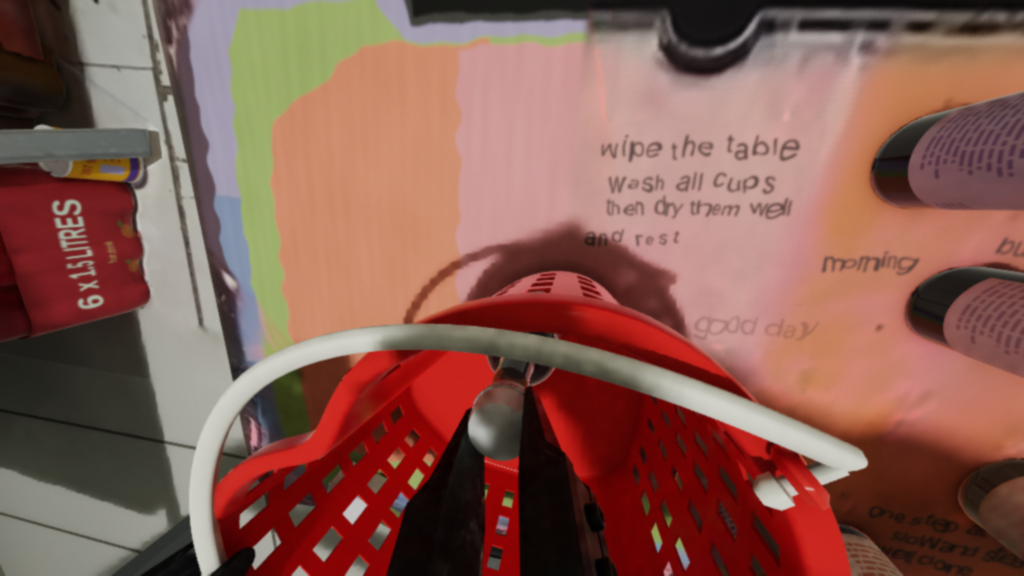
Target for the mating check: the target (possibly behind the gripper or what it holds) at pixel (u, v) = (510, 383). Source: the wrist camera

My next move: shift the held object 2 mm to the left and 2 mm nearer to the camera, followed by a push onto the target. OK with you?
Not yet. Tilt the held object's back end 5° further from the camera, pivoting on its leading end. Then make that move, and slide it straight on.

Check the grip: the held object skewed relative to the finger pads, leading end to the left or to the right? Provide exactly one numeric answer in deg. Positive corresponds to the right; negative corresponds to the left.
1

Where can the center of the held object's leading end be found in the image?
(507, 406)

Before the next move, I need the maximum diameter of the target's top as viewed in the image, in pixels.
37

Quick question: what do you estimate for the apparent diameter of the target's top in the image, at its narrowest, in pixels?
31

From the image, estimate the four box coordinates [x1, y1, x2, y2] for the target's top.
[492, 367, 528, 399]

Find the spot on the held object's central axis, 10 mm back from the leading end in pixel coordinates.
(501, 423)

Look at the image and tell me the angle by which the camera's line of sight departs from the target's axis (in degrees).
34

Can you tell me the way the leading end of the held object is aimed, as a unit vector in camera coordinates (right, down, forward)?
[0.17, -0.17, 0.97]

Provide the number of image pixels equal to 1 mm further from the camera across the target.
2.2

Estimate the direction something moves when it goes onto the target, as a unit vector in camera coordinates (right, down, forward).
[0.19, -0.25, 0.95]

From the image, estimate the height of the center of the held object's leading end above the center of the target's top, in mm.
11

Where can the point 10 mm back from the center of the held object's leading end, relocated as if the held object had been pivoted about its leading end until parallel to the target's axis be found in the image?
(501, 425)

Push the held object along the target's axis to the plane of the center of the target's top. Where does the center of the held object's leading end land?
(512, 389)
